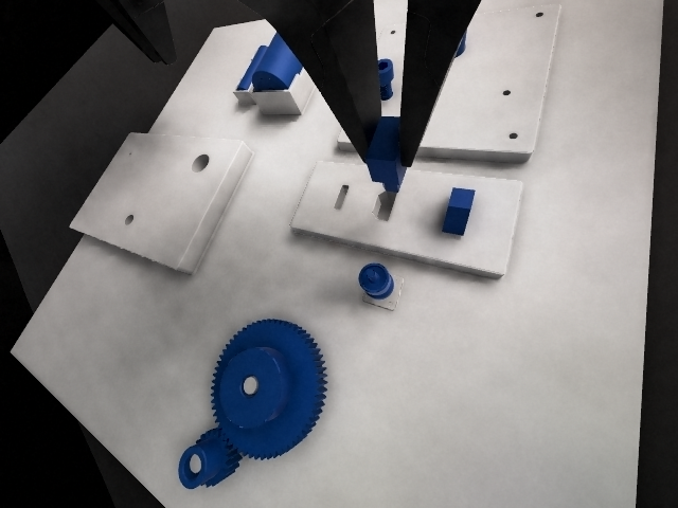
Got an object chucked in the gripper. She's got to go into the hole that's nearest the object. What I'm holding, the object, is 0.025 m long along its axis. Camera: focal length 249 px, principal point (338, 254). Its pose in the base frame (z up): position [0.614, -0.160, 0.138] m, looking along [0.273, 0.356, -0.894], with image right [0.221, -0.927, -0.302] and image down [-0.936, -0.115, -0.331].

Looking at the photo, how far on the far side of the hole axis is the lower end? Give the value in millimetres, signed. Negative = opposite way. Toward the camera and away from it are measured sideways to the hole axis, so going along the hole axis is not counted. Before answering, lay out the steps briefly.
Lower end at (395, 176), hole at (384, 204)
Gap along the axis ≈ 19.5 mm
Pushed straight in, it lands at (398, 198)
Its miss has a component of 2.7 px away from the camera
Scale that way ≈ 1.55 px/mm
Offset = 2.7 / 1.55 = 1.7 mm
Answer: 1.7
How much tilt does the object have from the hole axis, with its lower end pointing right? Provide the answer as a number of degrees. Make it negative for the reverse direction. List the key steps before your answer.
Lower end at (395, 176)
20 mm back along its center line: (389, 147)
If it were straight, that would be at (390, 147)
The difference has a component of 0.7 px left
At about 2.54 px/mm, that's 0.7 / 2.54 = 0.3 mm
Its back end leans asin(0.3 / 20) = 1° that way, so its lower end points right
Answer: 1
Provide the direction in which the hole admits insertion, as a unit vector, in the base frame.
[0.00, 0.00, -1.00]
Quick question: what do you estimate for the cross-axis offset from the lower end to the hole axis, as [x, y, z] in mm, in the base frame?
[-4.5, 7.4, 0.0]
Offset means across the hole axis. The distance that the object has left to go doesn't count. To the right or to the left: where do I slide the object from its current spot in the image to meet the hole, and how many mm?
To the left, 8.5 mm
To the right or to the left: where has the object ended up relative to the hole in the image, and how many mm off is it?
To the right, 8.5 mm
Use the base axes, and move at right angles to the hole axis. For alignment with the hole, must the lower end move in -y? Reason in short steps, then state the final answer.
Move right ≈ -8.5 mm, along [0.34, -0.94, 0.00]
Move away from the camera ≈ -1.7 mm, along [0.94, 0.34, 0.00]
y: -8.5 × -0.94 + -1.7 × 0.34 = 7.4 mm
Answer: No
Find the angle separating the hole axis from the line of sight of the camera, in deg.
31°
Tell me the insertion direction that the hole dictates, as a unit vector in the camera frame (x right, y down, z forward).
[0.30, 0.33, 0.89]
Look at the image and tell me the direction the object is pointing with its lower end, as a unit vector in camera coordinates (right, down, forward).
[0.32, 0.33, 0.89]
